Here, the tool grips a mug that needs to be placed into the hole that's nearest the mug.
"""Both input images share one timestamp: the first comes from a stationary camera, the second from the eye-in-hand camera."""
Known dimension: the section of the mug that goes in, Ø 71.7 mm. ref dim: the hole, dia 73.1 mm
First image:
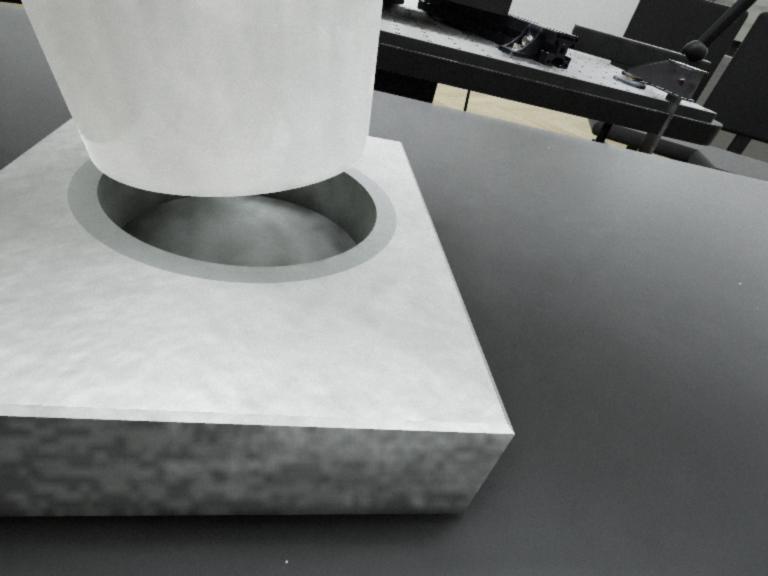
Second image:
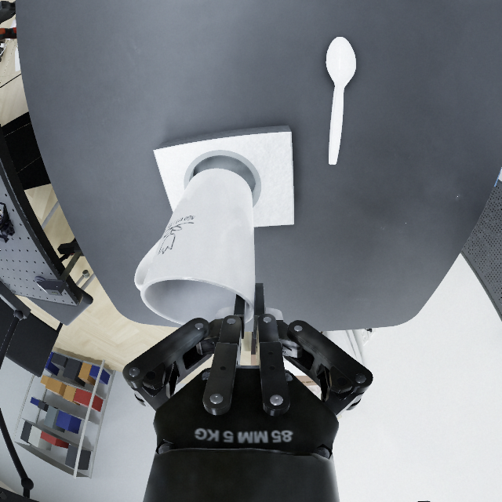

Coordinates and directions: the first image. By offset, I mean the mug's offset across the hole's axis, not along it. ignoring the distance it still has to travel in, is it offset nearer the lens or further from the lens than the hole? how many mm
further from the lens, 2 mm
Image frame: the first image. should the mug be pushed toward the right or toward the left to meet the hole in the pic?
toward the right
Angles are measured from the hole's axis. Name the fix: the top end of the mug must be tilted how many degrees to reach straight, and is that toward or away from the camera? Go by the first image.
2.9 degrees toward the camera
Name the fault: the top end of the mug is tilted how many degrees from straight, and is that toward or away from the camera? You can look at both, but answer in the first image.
2.9 degrees away from the camera
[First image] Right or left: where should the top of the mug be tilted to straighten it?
right
